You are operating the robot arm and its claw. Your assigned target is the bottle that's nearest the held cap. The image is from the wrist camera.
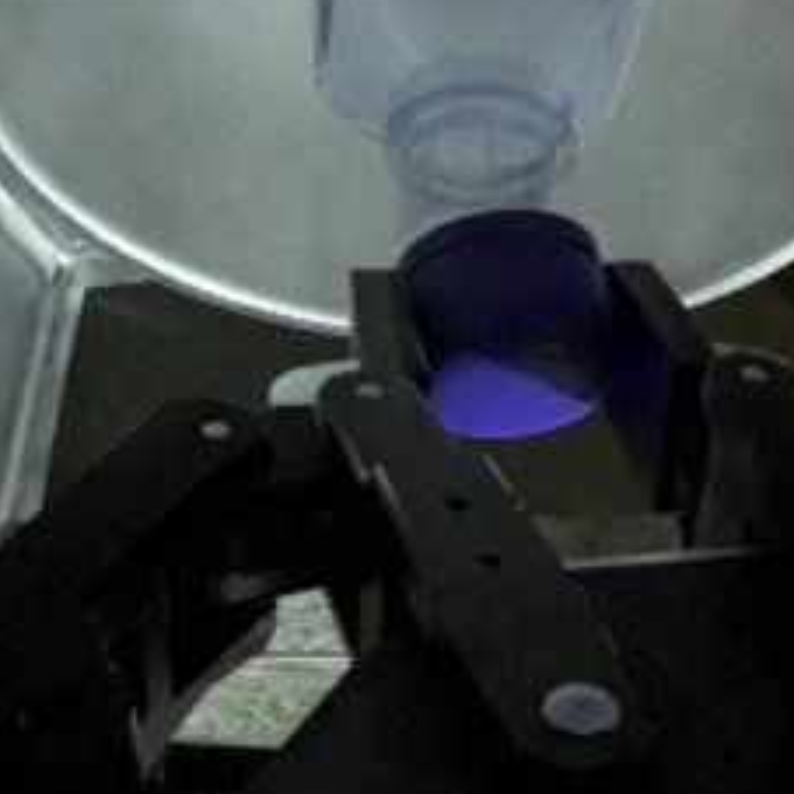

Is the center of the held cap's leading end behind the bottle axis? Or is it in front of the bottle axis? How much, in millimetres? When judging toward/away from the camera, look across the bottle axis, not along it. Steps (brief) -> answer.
Leading end at [497, 269], bottle at [480, 255]
Gap along the axis ≈ 2.7 mm
Pushed straight on, it lands at [497, 254]
Its miss has a component of 0.8 px toward the viewer
Scale that way ≈ 3.59 px/mm
Offset = 0.8 / 3.59 = 0.2 mm
Answer: 0.2 mm in front

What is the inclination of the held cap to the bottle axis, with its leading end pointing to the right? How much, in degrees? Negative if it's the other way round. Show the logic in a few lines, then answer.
Leading end at [497, 269]
20 mm back along its center line: [514, 387]
If it were straight, that would be at [496, 387]
The difference has a component of 17.4 px to the right
At about 6.96 px/mm, that's 17.4 / 6.96 = 2.5 mm
Its tail end leans asin(2.5 / 20) = 7° that way, so its leading end points to the left
Answer: -7

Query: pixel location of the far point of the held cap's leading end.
[496, 321]

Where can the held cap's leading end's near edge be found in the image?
[498, 209]

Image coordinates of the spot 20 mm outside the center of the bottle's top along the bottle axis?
[478, 371]

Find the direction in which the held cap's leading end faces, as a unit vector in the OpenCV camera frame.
[-0.05, -0.83, 0.55]

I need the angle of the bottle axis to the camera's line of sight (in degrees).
57

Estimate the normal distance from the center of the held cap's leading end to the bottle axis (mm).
2.6
